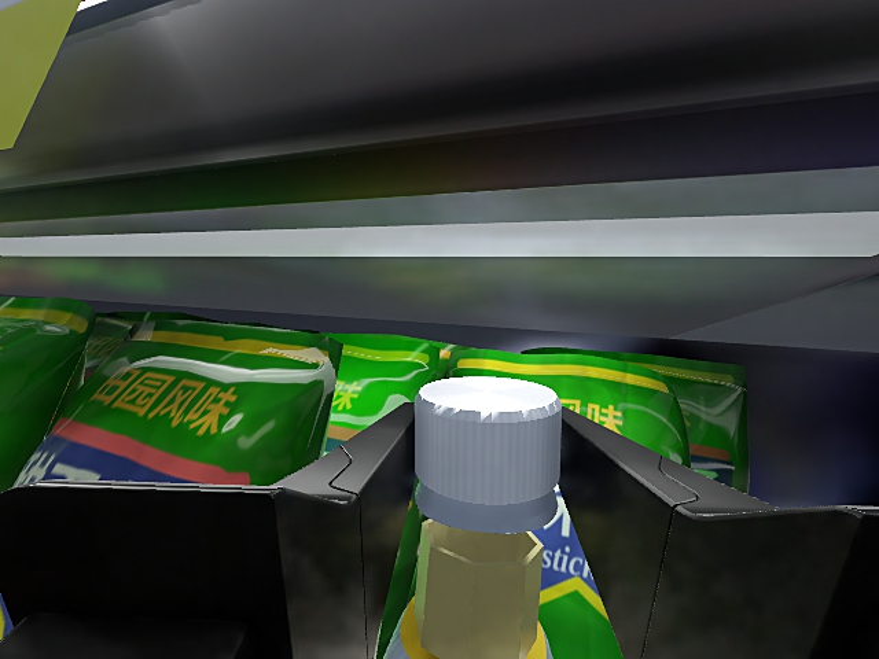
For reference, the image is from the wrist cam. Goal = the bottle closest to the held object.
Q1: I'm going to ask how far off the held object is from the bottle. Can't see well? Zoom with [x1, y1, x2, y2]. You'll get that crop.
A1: [350, 320, 660, 630]
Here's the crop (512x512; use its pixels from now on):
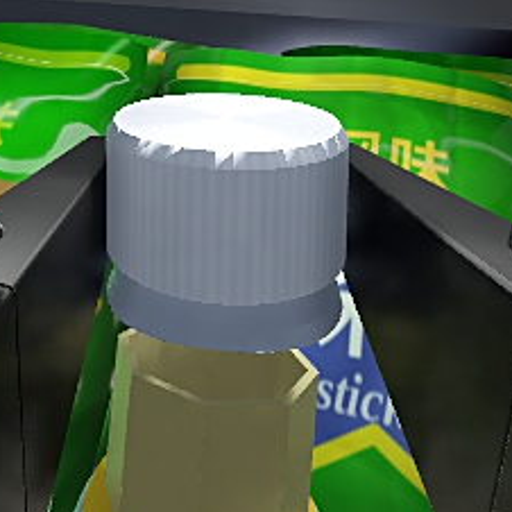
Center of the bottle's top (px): (215, 353)
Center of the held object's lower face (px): (222, 280)
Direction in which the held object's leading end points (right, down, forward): [0.00, 1.00, 0.09]
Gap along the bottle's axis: 11 mm
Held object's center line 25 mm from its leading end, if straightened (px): (236, 122)
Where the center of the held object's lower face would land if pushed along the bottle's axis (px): (216, 352)

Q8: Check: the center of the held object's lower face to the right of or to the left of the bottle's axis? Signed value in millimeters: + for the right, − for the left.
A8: 0

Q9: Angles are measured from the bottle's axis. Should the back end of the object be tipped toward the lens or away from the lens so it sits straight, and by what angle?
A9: Away from the lens, 9.3°

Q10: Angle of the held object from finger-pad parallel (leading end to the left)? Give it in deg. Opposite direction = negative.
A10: -0.9

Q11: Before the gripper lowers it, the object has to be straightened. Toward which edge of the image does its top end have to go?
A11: Right

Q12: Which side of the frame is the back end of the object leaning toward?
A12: Left
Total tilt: 10.1 degrees
